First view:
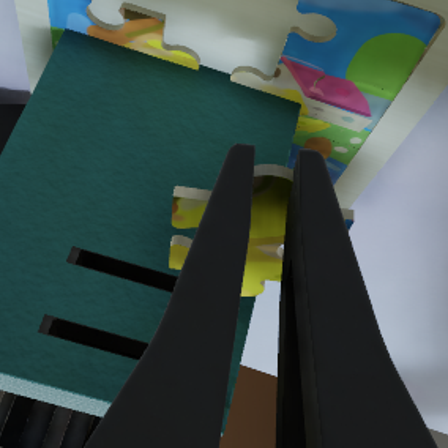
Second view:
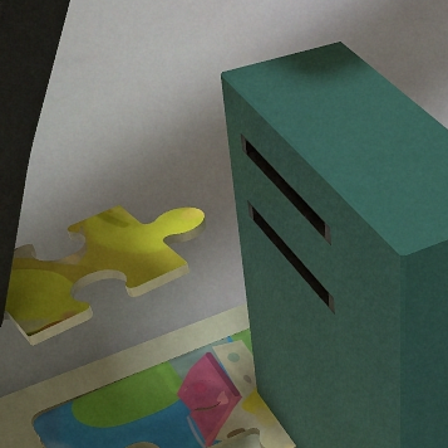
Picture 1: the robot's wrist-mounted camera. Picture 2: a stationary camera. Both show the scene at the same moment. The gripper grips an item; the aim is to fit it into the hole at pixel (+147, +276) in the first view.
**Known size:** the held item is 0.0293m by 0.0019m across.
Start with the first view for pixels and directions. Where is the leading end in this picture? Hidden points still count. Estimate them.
(238, 291)
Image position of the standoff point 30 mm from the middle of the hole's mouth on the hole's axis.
(158, 226)
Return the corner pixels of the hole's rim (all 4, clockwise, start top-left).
(81, 249), (216, 289), (212, 303), (75, 263)
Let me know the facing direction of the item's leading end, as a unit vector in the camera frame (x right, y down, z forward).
[-0.15, 0.55, 0.82]
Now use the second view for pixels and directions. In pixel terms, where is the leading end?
(202, 215)
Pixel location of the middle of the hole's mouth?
(288, 254)
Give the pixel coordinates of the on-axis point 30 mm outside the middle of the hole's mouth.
(131, 310)
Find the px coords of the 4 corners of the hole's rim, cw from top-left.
(252, 205), (328, 292), (329, 307), (253, 220)
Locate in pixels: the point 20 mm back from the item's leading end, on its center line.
(105, 258)
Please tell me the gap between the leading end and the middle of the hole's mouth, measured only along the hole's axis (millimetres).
9
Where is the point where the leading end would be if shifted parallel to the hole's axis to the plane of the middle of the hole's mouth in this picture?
(243, 201)
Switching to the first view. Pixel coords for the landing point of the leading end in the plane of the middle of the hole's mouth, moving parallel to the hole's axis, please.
(231, 302)
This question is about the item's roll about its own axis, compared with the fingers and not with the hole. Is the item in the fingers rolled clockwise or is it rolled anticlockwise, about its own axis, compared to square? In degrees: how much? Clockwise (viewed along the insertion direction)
1 degree clockwise
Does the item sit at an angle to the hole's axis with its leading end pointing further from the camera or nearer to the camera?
Nearer
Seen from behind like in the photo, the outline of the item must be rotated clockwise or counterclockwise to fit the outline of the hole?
clockwise
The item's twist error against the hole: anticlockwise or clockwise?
The twist error is anticlockwise.
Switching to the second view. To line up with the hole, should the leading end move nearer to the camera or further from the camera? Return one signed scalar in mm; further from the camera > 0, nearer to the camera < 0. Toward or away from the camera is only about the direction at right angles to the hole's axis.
-15
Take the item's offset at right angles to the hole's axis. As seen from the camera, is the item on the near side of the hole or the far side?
far
